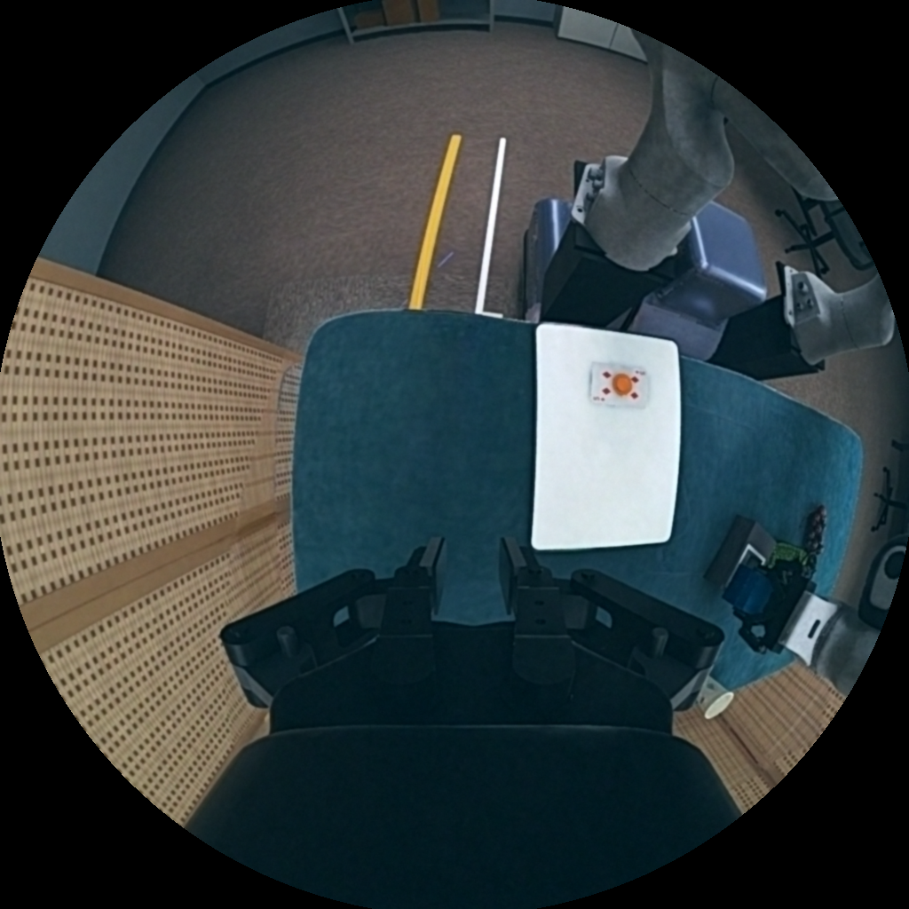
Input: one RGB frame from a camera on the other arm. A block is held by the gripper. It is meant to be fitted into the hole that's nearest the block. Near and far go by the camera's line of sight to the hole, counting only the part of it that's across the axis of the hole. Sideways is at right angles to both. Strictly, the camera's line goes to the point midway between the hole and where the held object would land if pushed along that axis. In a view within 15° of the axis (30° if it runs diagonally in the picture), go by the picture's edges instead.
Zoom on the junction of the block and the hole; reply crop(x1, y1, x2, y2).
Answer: crop(680, 520, 790, 630)
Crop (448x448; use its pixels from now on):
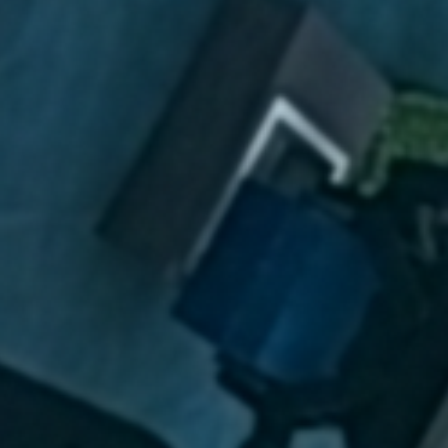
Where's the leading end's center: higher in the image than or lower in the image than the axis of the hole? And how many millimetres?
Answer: Lower, 23.8 mm
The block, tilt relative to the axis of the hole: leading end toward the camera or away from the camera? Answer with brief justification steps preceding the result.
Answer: If it were straight, the block would be seen about 56° from end-on
It's seen about 48° from end-on
Its tail end leans 56 - 48 = 8° toward the camera, so its leading end points away from the camera
Answer: Away
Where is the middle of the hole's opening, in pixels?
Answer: (270, 213)
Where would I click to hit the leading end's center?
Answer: (245, 266)
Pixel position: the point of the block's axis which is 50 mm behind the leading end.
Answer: (316, 306)
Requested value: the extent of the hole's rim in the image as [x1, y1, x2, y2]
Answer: [195, 113, 338, 305]
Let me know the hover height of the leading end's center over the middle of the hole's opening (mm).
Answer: 7.8 mm
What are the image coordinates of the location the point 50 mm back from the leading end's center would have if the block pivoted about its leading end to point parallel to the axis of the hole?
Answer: (322, 314)
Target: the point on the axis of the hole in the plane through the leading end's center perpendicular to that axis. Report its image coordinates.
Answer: (282, 220)
